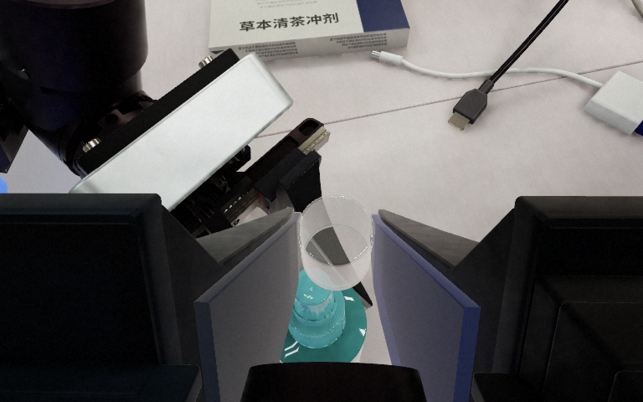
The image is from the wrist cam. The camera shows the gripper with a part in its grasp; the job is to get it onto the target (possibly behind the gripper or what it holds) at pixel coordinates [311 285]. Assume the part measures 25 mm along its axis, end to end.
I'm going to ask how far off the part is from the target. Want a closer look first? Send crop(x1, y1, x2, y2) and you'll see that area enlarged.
crop(250, 170, 440, 360)
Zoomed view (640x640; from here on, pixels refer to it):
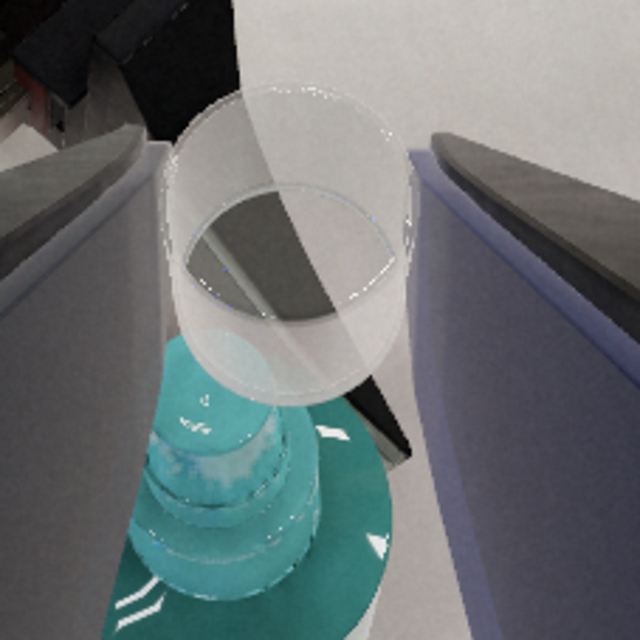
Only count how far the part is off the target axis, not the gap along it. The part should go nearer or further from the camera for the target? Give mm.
Further, 2 mm.
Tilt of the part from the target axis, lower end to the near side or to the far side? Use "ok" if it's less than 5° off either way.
Far side
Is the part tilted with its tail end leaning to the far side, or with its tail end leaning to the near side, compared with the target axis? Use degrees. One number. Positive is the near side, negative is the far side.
7.3
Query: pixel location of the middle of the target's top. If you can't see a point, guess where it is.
[207, 389]
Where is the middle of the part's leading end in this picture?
[289, 292]
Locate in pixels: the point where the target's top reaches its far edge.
[202, 325]
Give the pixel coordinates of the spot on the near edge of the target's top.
[212, 456]
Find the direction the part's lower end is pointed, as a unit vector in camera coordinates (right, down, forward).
[0.03, 0.40, 0.91]
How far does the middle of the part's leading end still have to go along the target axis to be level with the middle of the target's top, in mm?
29 mm
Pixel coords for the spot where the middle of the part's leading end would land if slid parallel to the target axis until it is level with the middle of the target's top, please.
[290, 399]
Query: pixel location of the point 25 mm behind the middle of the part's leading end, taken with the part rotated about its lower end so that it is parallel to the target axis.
[287, 157]
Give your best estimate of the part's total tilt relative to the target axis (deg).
7.3°
